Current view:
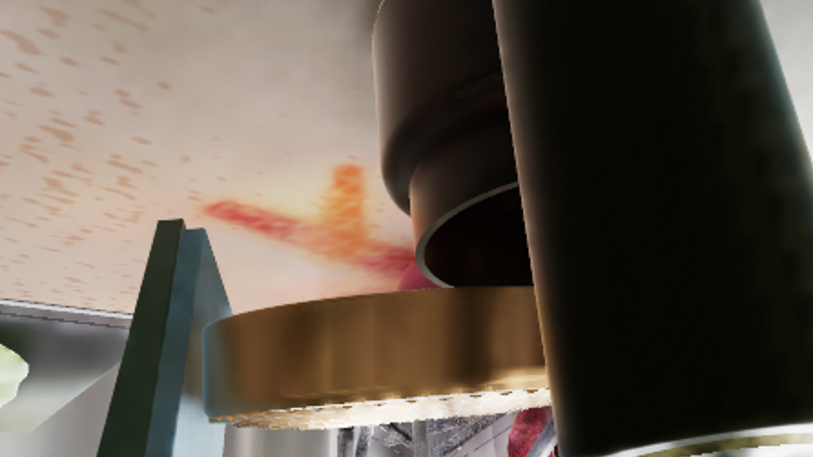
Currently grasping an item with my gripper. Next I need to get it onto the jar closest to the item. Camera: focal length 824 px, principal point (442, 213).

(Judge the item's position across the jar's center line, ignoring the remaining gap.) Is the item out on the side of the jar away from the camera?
Yes
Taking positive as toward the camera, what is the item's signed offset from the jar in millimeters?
-3.1 mm
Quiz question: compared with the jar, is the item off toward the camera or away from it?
Away from it
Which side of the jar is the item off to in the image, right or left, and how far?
Left, 25.9 mm
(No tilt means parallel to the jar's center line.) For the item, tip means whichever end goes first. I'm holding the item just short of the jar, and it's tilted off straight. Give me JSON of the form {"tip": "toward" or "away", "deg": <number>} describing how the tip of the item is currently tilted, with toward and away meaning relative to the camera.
{"tip": "toward", "deg": 12}
